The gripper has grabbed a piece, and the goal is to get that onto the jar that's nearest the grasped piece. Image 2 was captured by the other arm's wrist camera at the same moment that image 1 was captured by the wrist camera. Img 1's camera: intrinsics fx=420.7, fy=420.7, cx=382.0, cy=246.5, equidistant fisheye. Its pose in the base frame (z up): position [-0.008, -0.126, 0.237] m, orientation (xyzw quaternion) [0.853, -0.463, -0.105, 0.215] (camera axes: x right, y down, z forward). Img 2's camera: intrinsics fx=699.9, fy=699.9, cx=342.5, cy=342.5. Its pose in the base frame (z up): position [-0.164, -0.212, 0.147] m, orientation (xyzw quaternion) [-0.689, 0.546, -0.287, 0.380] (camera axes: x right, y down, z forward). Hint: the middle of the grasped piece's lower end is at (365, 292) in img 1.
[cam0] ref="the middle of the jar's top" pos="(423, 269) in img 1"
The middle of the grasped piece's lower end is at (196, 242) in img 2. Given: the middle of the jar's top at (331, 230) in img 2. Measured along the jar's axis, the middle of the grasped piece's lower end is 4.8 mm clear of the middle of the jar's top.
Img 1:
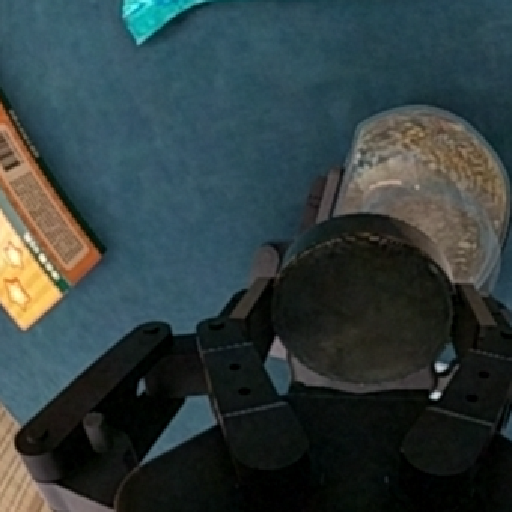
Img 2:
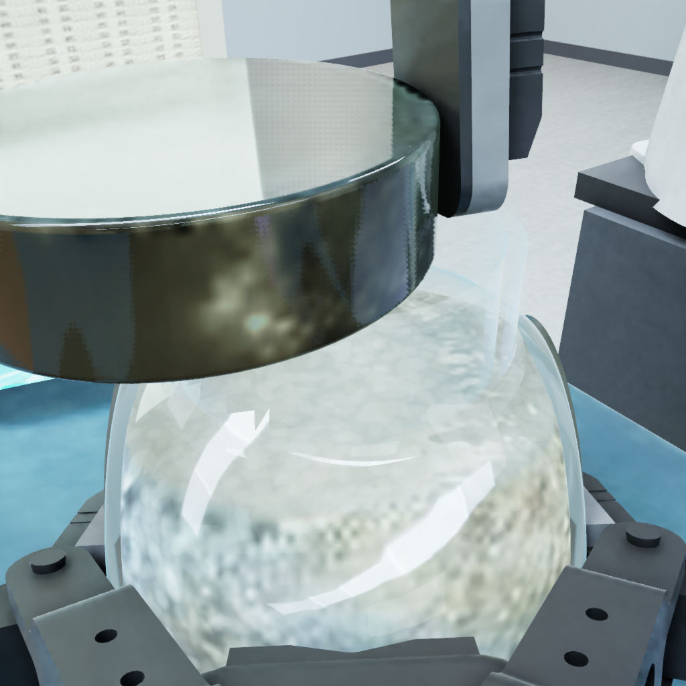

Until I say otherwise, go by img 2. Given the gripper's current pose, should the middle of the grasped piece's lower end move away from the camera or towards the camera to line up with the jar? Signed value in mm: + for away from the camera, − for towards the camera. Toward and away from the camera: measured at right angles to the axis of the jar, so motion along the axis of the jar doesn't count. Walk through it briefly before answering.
Img 2: leading end at (196, 242), jar at (331, 230)
Img 1: leading end at (365, 292), jar at (423, 269)
Let g be the gap along the axis, d the offset away from img 2's camera, and s the offset to the right in img 2
s ≈ -19.8 mm
In img 2 it looks -1.1 mm out along the axis: 0.91 g + 0.41 d + 0.04 s = -1.1
In img 1 it looks 4.2 mm out along the axis: 0.52 g - 0.77 d + 0.36 s = 4.2
Solving: g = 4.8 mm, d = -11.5 mm
Answer: 11.5
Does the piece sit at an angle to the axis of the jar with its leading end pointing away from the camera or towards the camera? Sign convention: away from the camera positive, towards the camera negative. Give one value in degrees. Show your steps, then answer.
If it were straight, the piece would be seen about 66° from end-on
It's seen about 65° from end-on
Its back end leans 66 - 65 = 1° towards the camera, so its leading end points away from the camera
Answer: 1
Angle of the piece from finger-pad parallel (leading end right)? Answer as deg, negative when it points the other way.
0
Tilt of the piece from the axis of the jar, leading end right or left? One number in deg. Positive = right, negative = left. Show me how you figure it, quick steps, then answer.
Leading end at (196, 242)
10 mm back along its center line: (185, 171)
If it were straight, that would be at (185, 171)
The difference has a component of 0.9 px left
At about 7.87 px/mm, that's 0.9 / 7.87 = 0.1 mm
Its back end leans asin(0.1 / 10) = 1° that way, so its leading end points right
Answer: 1
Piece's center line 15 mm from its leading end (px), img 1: (363, 317)
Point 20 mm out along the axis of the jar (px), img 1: (429, 299)
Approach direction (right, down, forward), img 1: [-0.02, -0.46, 0.89]
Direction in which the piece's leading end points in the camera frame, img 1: [-0.01, -0.47, 0.88]
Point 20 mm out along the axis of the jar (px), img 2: (327, 99)
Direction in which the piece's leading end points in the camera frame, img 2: [0.03, 0.83, 0.56]
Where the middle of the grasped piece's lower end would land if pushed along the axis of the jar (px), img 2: (200, 273)
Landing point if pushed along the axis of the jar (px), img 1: (365, 285)
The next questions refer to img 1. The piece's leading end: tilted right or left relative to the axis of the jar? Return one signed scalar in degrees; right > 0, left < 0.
1
